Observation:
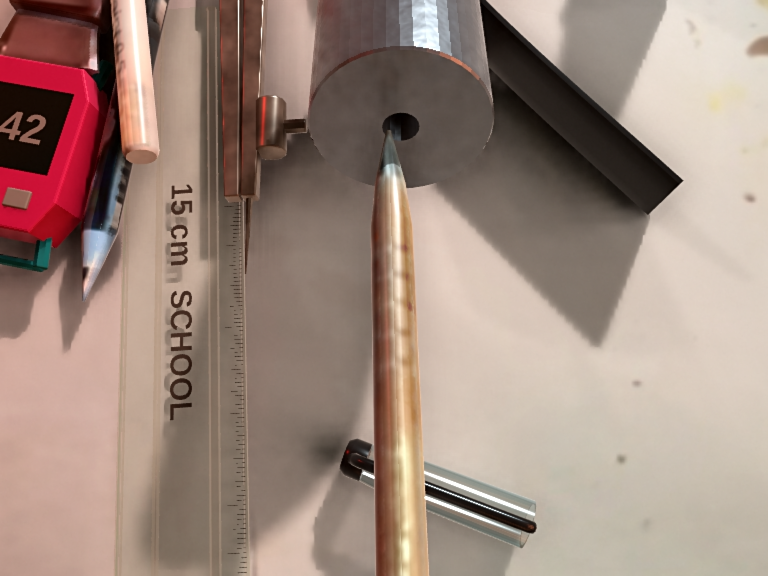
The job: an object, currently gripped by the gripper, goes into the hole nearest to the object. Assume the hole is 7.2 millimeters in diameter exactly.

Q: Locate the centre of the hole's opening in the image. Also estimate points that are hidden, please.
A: (400, 127)
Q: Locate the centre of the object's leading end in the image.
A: (388, 131)
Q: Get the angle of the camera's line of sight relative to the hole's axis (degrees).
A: 43°
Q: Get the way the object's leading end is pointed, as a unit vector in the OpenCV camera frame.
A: [-0.02, -0.89, 0.45]
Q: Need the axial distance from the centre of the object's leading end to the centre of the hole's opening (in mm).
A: 2.0 mm
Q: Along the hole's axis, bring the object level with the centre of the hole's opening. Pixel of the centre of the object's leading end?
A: (388, 124)
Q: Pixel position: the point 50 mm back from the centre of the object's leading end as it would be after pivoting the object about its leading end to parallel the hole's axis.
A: (390, 366)
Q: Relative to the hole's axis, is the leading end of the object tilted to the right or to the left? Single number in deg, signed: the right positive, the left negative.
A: -1
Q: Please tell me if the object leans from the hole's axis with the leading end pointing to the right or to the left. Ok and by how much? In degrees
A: Left, 1°
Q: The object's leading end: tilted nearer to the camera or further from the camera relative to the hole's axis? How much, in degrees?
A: Nearer, 7°
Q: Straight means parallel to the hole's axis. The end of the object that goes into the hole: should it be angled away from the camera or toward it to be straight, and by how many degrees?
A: Away from the camera, 7°
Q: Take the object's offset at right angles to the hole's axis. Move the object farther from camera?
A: Yes
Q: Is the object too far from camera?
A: No
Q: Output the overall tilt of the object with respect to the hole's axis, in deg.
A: 7°
